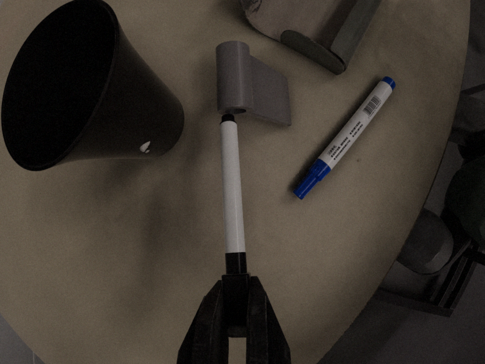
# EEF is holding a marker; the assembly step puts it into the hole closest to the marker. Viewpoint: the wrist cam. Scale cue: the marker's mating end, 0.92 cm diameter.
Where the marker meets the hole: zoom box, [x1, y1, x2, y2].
[180, 70, 280, 170]
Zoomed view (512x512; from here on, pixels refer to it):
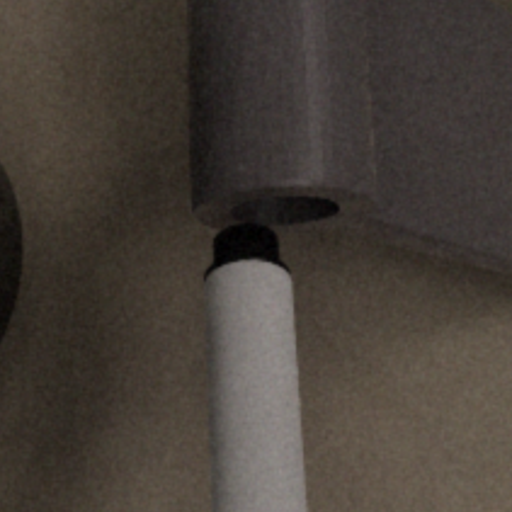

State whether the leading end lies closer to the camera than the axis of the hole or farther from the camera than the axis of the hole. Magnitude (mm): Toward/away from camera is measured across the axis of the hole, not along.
closer, 1.1 mm

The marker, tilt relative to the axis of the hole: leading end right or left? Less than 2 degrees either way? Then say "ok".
ok

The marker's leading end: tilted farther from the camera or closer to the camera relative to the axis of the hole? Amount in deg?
farther, 19.6 degrees
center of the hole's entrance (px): (284, 210)
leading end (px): (245, 240)
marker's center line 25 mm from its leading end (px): (255, 452)
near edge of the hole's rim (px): (284, 196)
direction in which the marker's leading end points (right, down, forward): [-0.07, -0.95, 0.31]
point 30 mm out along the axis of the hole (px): (298, 485)
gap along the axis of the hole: 3.4 mm
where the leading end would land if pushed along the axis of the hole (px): (244, 210)
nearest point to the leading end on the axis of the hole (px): (286, 240)
